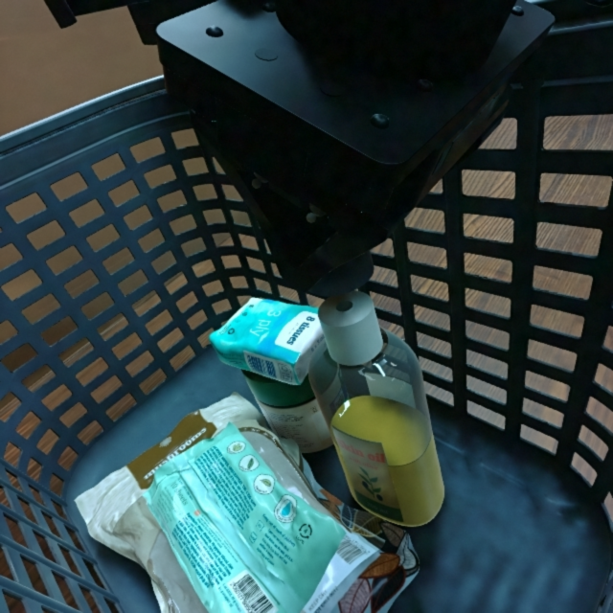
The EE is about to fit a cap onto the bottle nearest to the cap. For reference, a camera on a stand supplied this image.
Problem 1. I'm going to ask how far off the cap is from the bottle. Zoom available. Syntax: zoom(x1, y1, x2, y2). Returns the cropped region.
zoom(310, 230, 410, 330)
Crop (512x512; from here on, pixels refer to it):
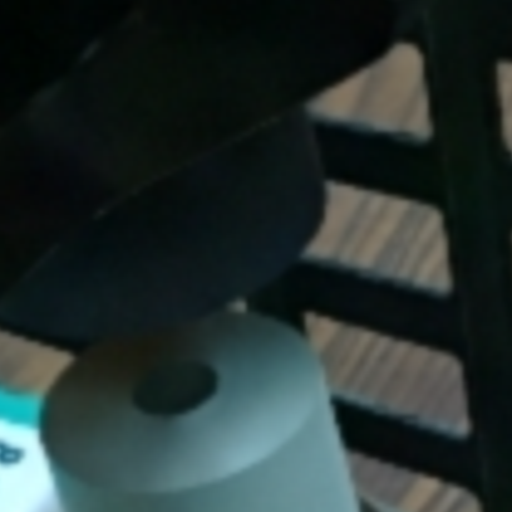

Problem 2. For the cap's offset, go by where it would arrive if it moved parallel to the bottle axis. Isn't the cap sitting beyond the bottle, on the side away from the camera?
Yes

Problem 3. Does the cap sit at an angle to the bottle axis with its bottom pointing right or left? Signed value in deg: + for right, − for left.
0
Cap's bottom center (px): (146, 227)
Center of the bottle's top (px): (174, 388)
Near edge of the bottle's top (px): (199, 477)
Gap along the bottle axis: 0.0144 m
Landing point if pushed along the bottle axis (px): (181, 354)
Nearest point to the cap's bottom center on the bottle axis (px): (138, 260)
